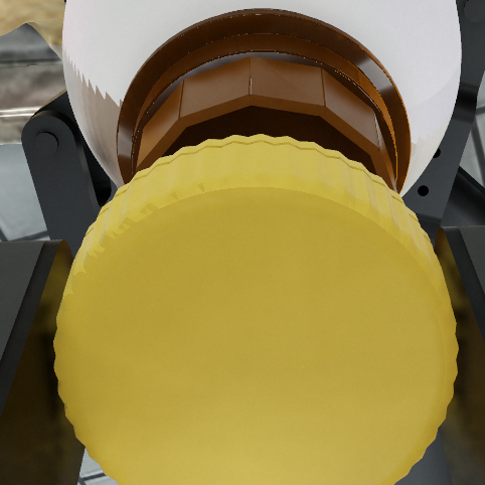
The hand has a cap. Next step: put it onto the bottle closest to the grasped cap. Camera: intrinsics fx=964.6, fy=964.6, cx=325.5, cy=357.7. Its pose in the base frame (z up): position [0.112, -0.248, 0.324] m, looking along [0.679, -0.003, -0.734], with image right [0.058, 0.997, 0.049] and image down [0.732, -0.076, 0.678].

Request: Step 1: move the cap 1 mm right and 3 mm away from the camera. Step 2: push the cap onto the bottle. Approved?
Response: Not yet. Tilt the cap's tail end 16° away from the camera, pivoting on its leading end. Then make that move, and guide it straight on.
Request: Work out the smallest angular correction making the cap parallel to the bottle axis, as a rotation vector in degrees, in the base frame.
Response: [1, 16, 0]
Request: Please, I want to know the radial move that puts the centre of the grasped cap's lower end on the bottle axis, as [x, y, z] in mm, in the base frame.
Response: [3.3, 0.4, 0.0]
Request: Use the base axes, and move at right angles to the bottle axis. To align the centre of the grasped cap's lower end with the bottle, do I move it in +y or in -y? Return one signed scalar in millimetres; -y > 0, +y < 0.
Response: 0
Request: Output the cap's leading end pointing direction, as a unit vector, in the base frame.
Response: [0.27, -0.02, -0.96]
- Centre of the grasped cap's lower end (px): (259, 317)
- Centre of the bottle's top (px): (265, 218)
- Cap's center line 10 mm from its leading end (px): (258, 360)
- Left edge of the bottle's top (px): (129, 217)
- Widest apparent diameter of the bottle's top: 267 px
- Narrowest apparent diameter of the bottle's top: 221 px
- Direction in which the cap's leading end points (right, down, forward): [-0.06, -0.45, 0.89]
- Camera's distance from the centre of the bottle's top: 12.4 cm
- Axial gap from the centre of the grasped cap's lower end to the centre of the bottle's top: 23 mm
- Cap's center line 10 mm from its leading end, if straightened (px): (259, 382)
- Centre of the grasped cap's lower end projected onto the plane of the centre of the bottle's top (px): (259, 196)
